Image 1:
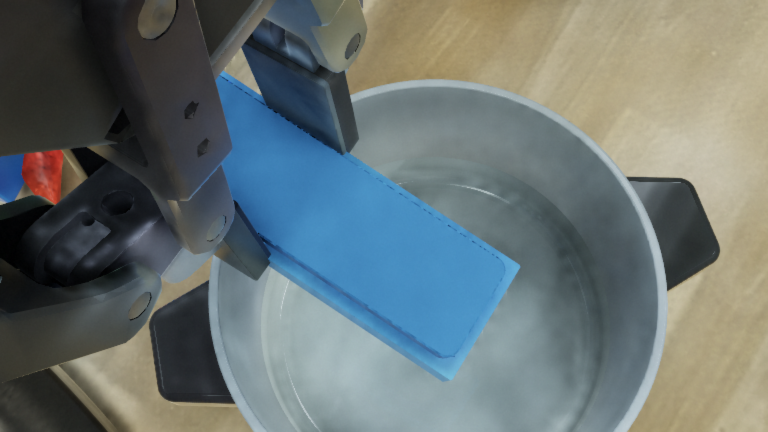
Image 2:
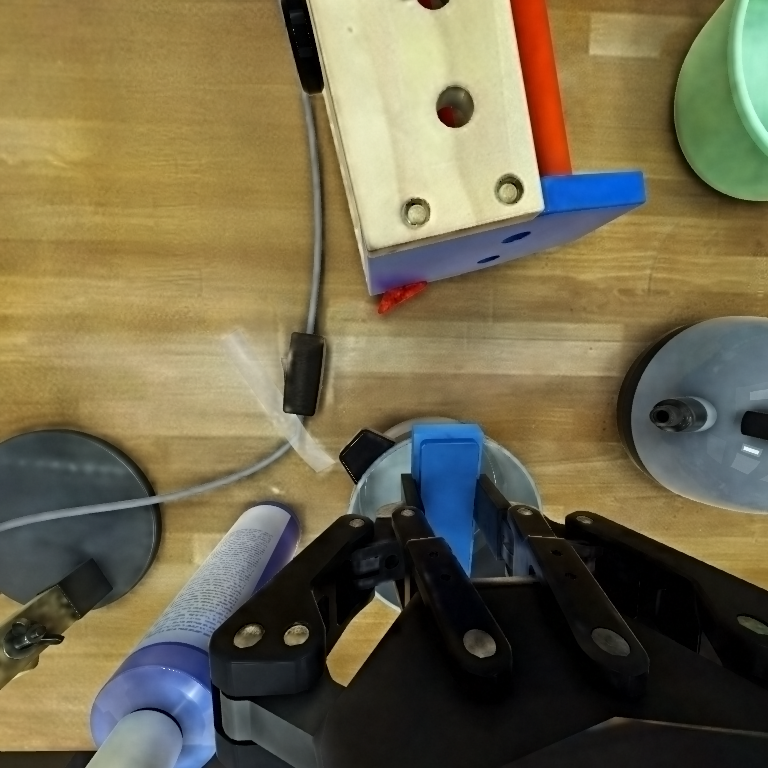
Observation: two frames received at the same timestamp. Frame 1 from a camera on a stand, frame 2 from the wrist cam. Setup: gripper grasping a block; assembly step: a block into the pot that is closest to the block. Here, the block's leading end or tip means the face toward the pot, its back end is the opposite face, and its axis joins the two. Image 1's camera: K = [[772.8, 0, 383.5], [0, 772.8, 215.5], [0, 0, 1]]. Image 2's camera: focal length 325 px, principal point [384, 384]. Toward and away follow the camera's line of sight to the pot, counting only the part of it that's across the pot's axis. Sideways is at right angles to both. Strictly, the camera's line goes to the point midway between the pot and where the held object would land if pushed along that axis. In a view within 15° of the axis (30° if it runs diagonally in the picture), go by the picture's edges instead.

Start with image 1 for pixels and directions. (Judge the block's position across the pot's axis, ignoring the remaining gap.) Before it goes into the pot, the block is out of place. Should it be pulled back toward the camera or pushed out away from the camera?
Pulled back
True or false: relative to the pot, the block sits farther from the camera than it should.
True
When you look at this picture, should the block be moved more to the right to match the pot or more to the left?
right
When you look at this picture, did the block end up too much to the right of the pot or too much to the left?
left
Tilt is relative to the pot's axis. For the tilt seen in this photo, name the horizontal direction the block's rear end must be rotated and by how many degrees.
Left, 8°
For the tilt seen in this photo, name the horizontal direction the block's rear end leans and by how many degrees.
Right, 8°
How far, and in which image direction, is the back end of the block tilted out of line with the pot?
8° to the right
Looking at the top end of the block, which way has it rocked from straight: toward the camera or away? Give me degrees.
Toward the camera, 8°
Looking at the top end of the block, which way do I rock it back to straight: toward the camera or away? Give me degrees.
Away from the camera, 8°
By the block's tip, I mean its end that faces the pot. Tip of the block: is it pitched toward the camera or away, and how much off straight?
Away, 8°
